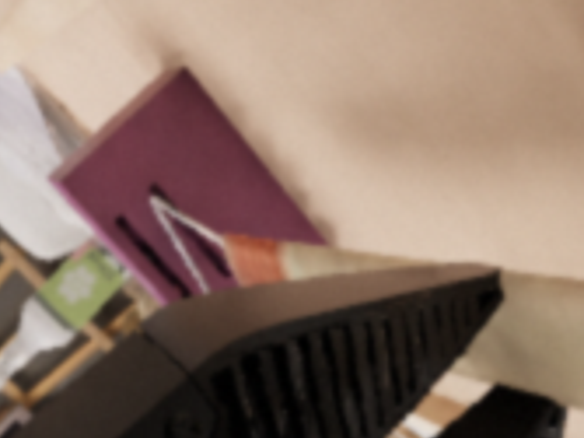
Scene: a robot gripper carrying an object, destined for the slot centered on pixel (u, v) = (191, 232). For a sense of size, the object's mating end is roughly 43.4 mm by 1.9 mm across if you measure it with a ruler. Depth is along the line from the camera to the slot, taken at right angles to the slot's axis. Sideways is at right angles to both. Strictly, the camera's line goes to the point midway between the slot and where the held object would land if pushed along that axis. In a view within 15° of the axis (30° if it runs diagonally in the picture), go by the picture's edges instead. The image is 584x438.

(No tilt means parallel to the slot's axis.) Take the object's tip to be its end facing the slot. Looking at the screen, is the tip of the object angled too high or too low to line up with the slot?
Too low

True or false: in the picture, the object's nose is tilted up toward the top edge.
False

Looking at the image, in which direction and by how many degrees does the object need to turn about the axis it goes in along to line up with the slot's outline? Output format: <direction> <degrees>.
counterclockwise 11

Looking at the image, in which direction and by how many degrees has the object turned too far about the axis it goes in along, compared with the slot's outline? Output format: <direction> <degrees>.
clockwise 11

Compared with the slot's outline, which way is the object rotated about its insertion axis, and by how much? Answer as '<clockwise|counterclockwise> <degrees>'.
clockwise 11

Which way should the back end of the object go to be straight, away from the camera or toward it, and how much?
Away from the camera, 2 degrees.

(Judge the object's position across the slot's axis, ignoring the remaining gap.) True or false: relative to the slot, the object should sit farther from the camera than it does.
True

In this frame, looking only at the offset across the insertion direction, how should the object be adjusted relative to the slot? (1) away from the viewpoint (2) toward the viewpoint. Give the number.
1

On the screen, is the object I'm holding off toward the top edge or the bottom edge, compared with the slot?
bottom

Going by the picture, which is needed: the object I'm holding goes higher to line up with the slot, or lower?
higher

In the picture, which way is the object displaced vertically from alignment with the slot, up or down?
Down
